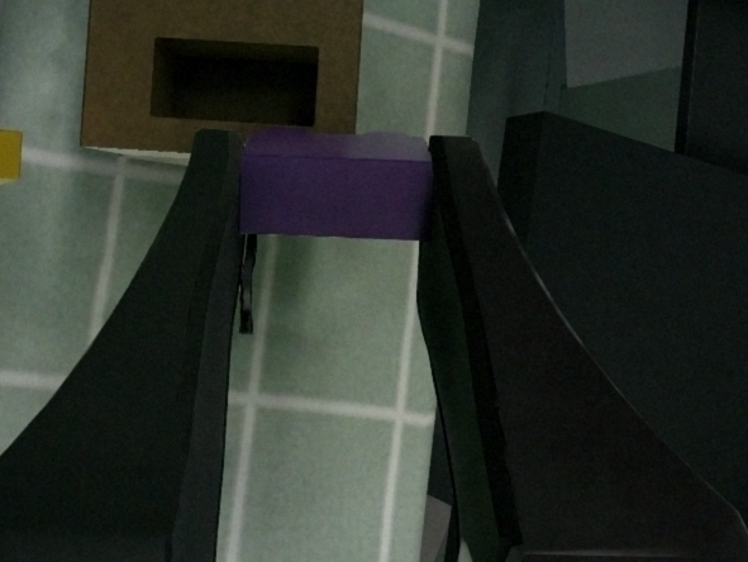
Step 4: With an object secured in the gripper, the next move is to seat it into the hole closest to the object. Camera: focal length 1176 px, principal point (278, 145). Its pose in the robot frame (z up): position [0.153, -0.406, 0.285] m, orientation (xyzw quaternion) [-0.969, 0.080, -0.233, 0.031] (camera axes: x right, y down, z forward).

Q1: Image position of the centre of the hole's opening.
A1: (234, 81)
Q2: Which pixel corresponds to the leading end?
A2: (336, 140)
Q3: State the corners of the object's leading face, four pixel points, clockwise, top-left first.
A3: (267, 126), (406, 131), (405, 154), (267, 148)
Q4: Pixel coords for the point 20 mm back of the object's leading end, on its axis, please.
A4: (336, 161)
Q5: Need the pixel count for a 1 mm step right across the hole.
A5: 5.7
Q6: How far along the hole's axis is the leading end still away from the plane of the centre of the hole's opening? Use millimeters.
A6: Unclear when looking along the axis: probably 0 to 18 mm. A look from the side would settle it.
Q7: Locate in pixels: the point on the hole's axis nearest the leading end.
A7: (232, 80)
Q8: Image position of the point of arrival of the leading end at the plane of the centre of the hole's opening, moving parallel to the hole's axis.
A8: (336, 140)
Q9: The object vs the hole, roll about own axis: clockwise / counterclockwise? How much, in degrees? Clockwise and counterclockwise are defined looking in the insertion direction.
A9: 1.5° counterclockwise
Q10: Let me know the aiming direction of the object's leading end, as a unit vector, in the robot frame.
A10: [0.52, 0.18, -0.84]
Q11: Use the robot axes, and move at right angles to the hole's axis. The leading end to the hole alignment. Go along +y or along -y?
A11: +y
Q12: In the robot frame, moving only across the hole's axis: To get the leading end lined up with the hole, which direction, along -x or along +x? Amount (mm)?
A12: 13.8 mm -x
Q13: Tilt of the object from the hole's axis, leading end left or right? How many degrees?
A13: 0.5° right
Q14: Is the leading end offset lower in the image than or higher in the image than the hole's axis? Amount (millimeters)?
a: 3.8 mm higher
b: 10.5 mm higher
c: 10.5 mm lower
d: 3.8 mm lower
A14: c
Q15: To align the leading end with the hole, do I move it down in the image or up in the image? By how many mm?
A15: 10.5 mm up
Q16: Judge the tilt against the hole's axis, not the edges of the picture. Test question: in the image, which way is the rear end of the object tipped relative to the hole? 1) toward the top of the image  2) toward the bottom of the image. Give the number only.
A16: 2
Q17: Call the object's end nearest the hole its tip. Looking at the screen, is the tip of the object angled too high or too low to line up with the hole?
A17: Too high
